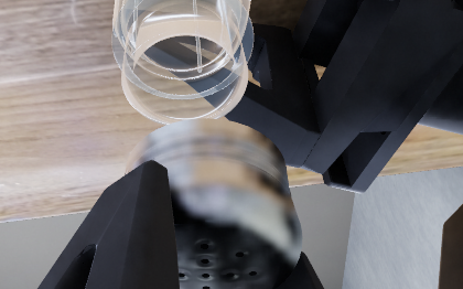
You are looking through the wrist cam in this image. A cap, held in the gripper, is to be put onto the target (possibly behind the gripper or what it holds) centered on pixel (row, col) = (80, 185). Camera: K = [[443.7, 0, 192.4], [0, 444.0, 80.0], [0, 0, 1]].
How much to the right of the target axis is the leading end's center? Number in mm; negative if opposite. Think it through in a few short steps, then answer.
Leading end at (205, 177), target at (185, 80)
Gap along the axis ≈ 22.3 mm
Pushed straight on, it lands at (199, 107)
Its miss has a component of 12.4 px to the right
Scale that way ≈ 4.13 px/mm
Offset = 12.4 / 4.13 = 3.0 mm
So: 3.0
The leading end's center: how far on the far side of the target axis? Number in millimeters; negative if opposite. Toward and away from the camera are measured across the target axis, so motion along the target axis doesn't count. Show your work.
Leading end at (205, 177), target at (185, 80)
Gap along the axis ≈ 22.3 mm
Pushed straight on, it lands at (199, 107)
Its miss has a component of 27.8 px further from the camera
Scale that way ≈ 3.21 px/mm
Offset = 27.8 / 3.21 = 8.7 mm
So: 8.7
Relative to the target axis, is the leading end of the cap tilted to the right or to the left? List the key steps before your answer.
Leading end at (205, 177)
20 mm back along its center line: (205, 267)
If it were straight, that would be at (213, 268)
The difference has a component of 7.8 px to the left
At about 5.81 px/mm, that's 7.8 / 5.81 = 1.3 mm
Its tail end leans asin(1.3 / 20) = 4° that way, so its leading end points to the right
So: right
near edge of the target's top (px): (180, 25)
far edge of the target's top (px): (189, 127)
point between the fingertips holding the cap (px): (209, 218)
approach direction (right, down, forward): [-0.05, -0.60, 0.79]
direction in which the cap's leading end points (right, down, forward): [0.02, -0.60, 0.80]
